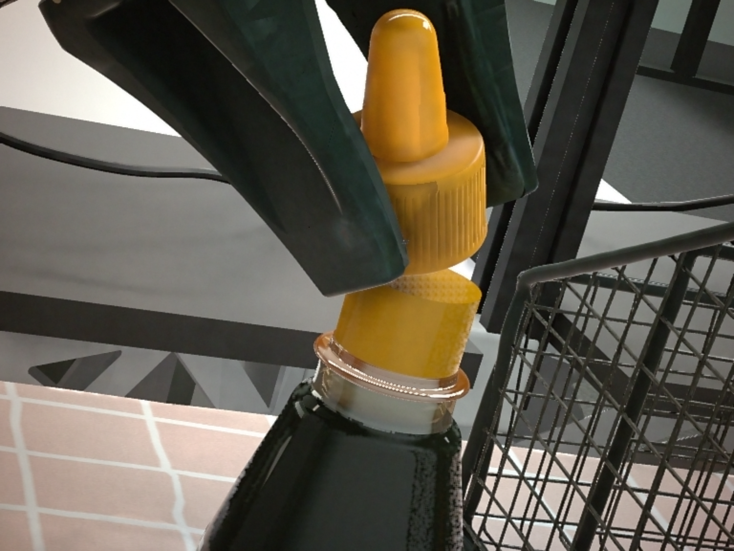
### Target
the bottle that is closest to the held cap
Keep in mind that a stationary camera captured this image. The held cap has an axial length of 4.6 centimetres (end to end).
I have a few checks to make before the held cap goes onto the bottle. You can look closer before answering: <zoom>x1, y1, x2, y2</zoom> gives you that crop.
<zoom>120, 0, 570, 450</zoom>
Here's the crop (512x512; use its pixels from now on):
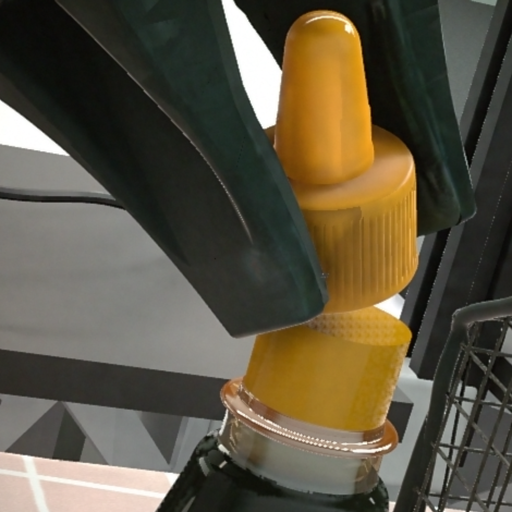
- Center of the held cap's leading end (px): (323, 260)
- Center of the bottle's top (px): (339, 315)
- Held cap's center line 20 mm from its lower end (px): (323, 159)
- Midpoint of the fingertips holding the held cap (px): (360, 270)
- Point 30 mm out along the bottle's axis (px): (389, 148)
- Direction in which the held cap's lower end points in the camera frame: [0.01, 0.81, 0.58]
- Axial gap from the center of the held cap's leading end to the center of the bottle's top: 8.6 mm
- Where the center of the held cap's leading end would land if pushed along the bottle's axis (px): (309, 308)

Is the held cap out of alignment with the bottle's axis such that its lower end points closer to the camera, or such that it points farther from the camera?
Farther

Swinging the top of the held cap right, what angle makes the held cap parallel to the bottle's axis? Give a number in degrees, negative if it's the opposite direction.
13

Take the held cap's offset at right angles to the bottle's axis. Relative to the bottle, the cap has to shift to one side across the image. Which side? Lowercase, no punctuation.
right

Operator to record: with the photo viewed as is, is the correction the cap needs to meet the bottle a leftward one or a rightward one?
Rightward

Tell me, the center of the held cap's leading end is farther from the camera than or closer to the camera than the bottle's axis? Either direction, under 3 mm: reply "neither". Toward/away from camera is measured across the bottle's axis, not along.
neither

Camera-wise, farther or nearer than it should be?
Nearer
